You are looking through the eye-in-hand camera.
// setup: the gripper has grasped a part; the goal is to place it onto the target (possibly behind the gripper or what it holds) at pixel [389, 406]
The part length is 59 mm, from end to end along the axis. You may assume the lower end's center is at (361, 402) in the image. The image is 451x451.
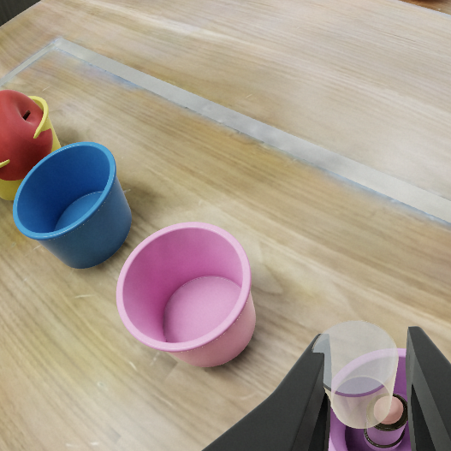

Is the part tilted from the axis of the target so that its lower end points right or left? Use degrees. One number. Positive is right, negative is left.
1
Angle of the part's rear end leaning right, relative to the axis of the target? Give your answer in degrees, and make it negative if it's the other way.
-1
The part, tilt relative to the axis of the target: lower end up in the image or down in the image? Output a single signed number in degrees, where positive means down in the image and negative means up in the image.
-2
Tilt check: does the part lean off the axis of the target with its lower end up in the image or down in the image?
up
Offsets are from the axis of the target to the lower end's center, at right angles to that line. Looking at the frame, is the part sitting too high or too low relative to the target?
Too high
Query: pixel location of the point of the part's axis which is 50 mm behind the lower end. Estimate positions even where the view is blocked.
(358, 366)
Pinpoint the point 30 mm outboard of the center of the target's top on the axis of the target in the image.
(394, 384)
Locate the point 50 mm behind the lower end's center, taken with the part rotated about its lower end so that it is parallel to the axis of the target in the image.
(361, 358)
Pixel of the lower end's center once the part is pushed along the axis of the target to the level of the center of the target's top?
(361, 403)
